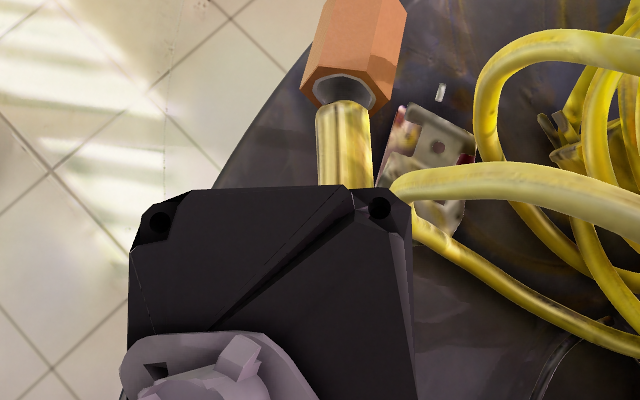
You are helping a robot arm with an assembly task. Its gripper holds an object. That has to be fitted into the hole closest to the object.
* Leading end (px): (340, 103)
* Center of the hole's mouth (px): (343, 95)
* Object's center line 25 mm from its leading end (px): (345, 174)
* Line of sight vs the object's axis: 70°
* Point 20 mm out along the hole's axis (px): (332, 142)
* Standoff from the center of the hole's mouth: 3.9 mm
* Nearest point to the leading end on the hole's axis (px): (341, 104)
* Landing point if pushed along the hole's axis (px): (343, 94)
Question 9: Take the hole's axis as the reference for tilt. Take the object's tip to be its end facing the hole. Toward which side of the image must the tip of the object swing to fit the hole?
Right
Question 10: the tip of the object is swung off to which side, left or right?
left
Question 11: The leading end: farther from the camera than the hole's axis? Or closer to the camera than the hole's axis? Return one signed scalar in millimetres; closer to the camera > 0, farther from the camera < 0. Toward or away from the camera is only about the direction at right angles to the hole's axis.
0.3
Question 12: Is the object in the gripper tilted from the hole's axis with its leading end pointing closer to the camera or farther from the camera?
Closer
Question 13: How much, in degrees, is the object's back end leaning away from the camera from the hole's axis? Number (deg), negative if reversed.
15
